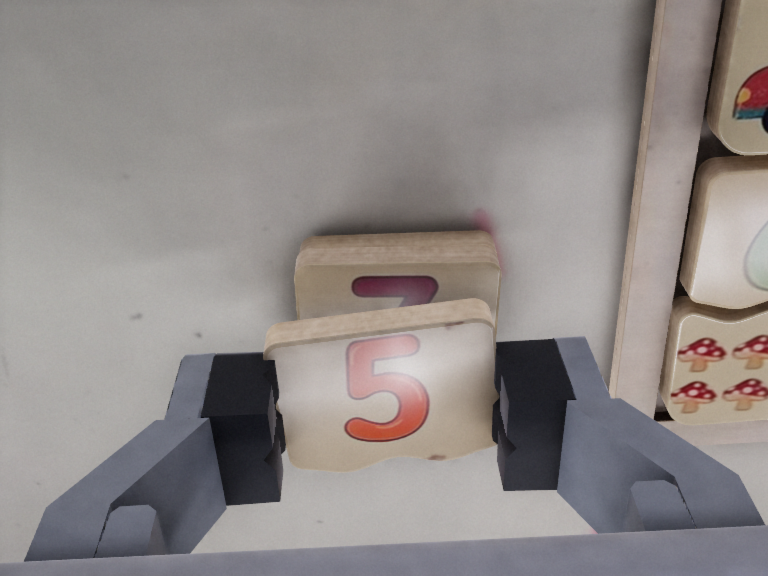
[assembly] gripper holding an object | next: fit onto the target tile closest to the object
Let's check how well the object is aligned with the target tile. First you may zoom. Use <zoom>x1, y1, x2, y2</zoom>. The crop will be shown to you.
<zoom>130, 160, 540, 570</zoom>
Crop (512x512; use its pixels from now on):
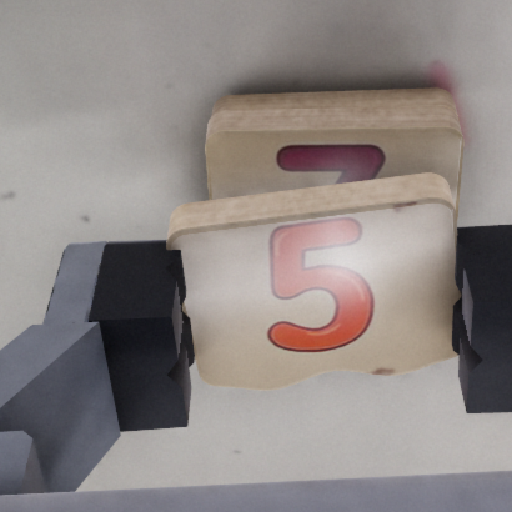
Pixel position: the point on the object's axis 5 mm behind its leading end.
(321, 299)
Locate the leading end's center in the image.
(320, 274)
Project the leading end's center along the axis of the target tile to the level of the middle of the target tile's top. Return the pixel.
(317, 214)
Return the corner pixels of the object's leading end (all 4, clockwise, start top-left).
(165, 204), (448, 169), (460, 337), (207, 368)
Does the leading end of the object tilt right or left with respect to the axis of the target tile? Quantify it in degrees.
0°
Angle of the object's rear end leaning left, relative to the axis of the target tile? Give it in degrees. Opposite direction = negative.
0
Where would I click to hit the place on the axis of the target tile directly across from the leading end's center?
(338, 273)
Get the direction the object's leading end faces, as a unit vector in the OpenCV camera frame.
[-0.03, -0.54, 0.84]
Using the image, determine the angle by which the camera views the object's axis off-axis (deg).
39°
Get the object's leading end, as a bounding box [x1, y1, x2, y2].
[165, 169, 460, 368]
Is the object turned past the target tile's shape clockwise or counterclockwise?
counterclockwise
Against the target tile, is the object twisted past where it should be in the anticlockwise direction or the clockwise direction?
anticlockwise
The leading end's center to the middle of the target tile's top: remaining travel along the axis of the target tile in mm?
13.4 mm
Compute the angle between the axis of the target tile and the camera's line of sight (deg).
36°
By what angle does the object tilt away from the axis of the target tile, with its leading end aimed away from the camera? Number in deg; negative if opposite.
1
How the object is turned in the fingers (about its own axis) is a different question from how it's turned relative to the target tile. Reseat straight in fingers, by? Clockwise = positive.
+6°
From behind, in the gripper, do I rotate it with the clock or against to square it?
with
